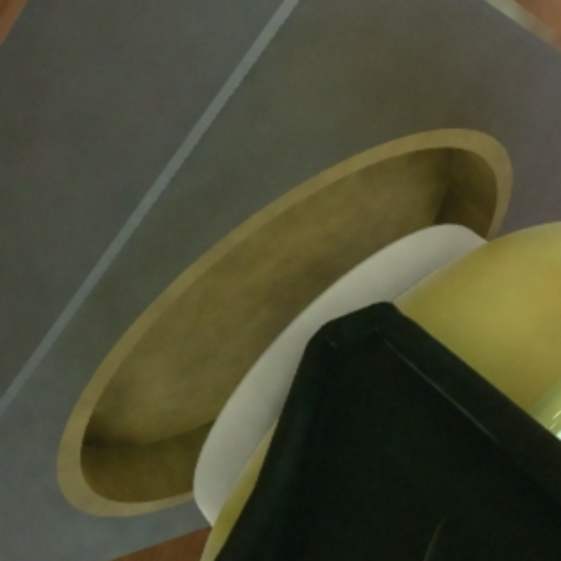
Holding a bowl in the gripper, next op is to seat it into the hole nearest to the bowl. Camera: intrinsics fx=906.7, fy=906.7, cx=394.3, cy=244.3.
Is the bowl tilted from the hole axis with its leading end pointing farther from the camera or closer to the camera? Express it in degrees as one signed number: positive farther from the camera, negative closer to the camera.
1

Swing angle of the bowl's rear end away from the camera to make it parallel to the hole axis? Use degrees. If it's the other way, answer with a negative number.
1

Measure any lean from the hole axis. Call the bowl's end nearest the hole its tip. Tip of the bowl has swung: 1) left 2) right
1

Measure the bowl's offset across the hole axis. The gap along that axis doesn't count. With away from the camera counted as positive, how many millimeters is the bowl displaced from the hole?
4.3 mm
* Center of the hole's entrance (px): [311, 337]
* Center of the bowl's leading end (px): [346, 372]
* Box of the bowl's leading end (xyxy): [191, 222, 476, 514]
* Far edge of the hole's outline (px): [356, 392]
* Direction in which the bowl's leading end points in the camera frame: [-0.70, -0.61, 0.38]
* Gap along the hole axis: 0.80 cm
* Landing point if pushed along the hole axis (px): [320, 340]
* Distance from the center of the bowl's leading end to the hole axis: 0.44 cm
